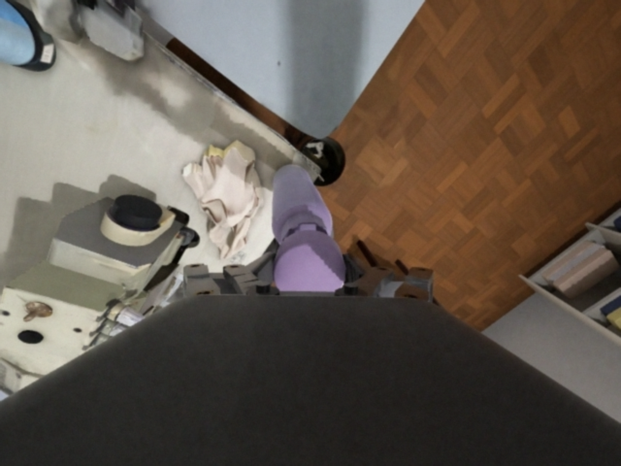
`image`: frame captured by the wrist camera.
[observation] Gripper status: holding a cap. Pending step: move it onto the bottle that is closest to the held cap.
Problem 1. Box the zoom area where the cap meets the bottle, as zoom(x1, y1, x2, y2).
zoom(240, 190, 360, 310)
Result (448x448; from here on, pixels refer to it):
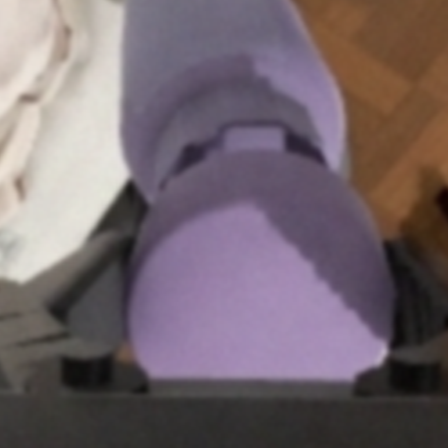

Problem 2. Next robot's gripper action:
Swing the cap's tail end 6° to the right and 8° further from the camera, pivoting on its leading end. Shift the cap 1 mm to the right and 3 mm further from the camera. Then guide it straight on.
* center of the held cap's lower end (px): (258, 260)
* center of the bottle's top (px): (251, 205)
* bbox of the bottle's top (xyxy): [158, 121, 342, 281]
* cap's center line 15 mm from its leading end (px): (258, 295)
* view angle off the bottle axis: 32°
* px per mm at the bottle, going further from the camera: 3.3
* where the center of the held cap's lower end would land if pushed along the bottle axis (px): (244, 198)
